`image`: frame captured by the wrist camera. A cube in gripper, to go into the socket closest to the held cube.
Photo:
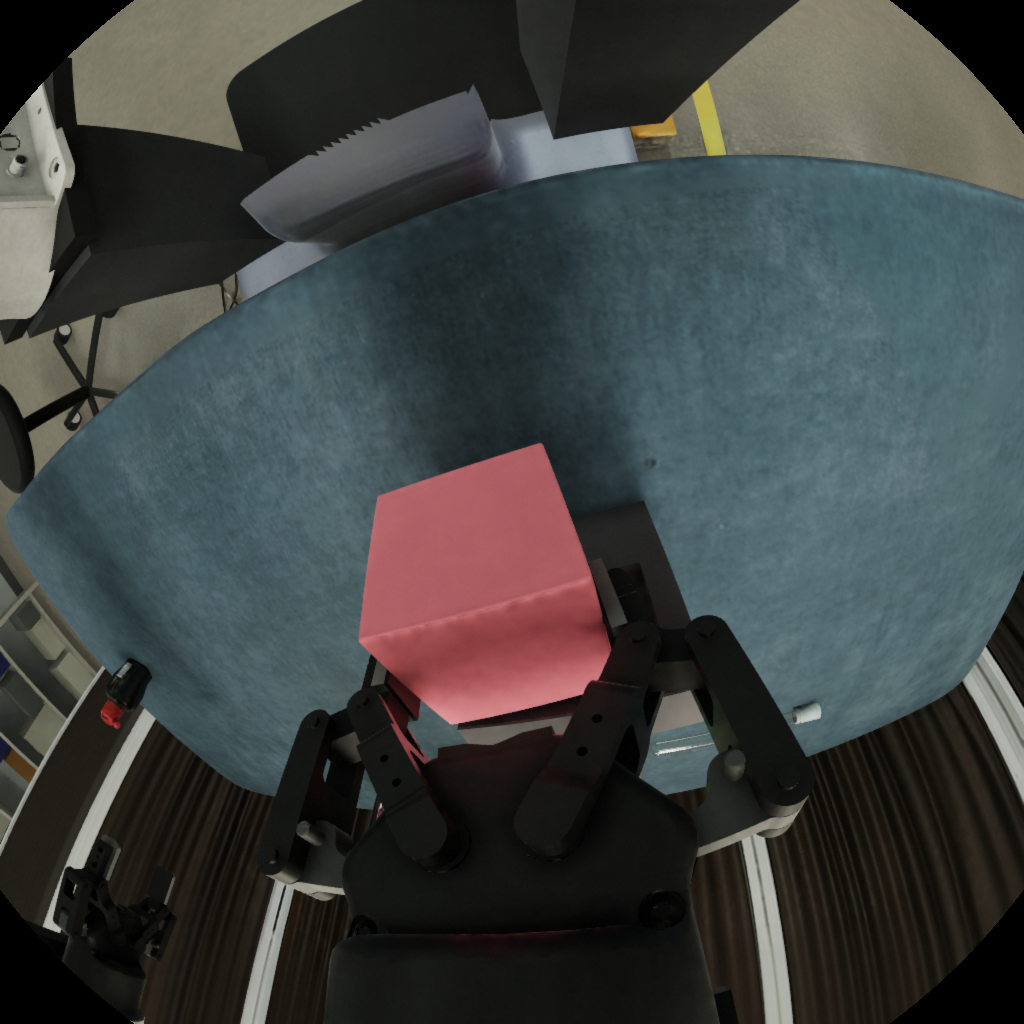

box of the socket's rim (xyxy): [501, 561, 670, 700]
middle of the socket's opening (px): [578, 625]

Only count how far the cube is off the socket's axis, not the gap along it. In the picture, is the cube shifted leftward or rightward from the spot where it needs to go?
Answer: It's shifted leftward.

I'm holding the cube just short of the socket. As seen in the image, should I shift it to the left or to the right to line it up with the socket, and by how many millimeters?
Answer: To the right, 26.6 mm
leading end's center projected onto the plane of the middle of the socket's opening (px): [526, 651]

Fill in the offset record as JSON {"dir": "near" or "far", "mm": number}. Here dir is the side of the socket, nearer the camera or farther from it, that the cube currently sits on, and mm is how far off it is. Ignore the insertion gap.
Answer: {"dir": "near", "mm": 3.5}

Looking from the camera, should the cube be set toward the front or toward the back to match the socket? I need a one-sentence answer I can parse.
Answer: It should be set toward the back.
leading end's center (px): [520, 638]
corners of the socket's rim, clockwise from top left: [508, 591], [639, 561], [670, 667], [501, 700]
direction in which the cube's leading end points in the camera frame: [0.28, 0.71, 0.65]

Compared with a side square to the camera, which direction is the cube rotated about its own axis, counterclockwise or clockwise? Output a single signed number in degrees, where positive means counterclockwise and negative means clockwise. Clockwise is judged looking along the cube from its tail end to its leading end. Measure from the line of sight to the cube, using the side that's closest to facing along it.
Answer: -16.0

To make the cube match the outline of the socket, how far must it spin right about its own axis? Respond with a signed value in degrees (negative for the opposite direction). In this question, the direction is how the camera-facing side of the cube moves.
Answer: -6.4

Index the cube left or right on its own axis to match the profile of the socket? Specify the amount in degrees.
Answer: left, 6.4°

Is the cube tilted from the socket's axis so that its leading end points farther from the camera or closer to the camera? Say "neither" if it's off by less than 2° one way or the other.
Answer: farther

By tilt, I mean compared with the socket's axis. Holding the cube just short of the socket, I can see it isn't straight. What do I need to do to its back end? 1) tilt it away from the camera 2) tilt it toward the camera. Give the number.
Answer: 1
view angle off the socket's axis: 43.7°
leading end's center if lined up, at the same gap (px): [574, 611]
